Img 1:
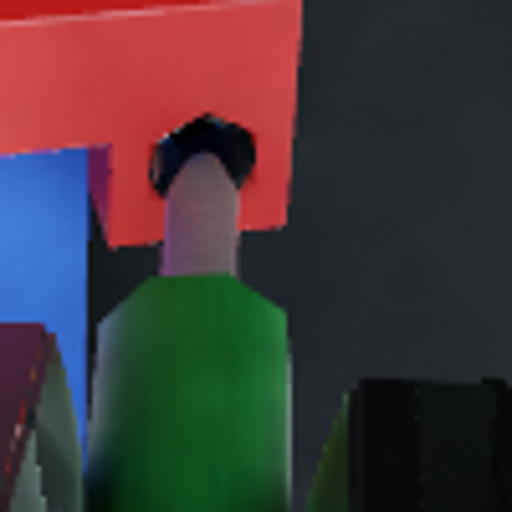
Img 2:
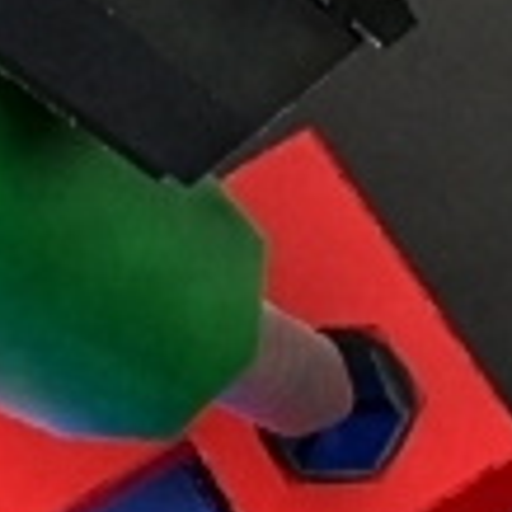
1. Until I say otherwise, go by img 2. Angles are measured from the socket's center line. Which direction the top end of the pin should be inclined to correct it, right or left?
It should be inclined to the right.
